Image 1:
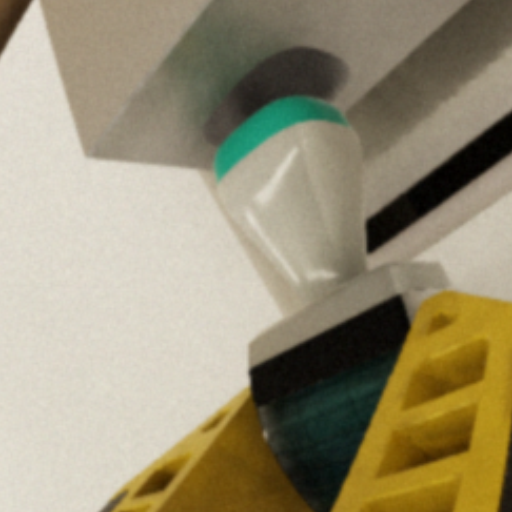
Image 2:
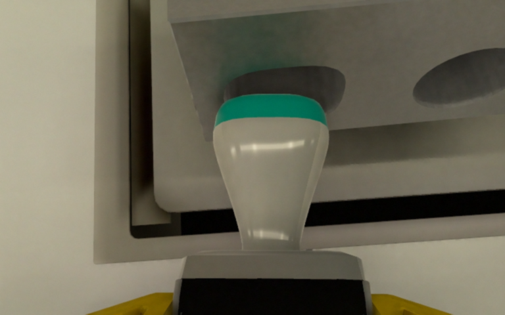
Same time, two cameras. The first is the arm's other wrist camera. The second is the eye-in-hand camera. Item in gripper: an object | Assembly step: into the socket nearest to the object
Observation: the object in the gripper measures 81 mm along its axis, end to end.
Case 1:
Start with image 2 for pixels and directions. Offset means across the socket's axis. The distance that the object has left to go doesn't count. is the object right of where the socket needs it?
no
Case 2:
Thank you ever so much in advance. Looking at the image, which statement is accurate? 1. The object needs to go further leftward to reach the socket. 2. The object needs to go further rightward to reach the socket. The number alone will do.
2
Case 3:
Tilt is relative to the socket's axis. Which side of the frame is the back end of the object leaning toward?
Left
